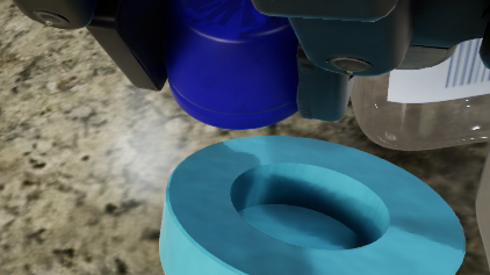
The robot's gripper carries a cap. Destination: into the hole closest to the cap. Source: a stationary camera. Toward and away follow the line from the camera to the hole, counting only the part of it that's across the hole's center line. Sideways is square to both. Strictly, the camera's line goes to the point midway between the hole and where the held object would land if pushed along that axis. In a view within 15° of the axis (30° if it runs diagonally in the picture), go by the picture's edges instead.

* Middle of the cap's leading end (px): [242, 77]
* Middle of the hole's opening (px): [307, 202]
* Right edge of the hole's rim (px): [390, 219]
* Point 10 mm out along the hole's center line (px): [318, 166]
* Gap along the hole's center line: 30.8 mm
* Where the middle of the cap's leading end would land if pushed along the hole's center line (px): [218, 197]
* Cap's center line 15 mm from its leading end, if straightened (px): [257, 3]
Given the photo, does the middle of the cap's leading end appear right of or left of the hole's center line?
Left
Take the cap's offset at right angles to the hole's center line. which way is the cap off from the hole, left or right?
left
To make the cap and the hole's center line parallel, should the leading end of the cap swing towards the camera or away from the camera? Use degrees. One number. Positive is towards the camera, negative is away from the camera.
24
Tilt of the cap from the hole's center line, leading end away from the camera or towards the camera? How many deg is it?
Away, 24°
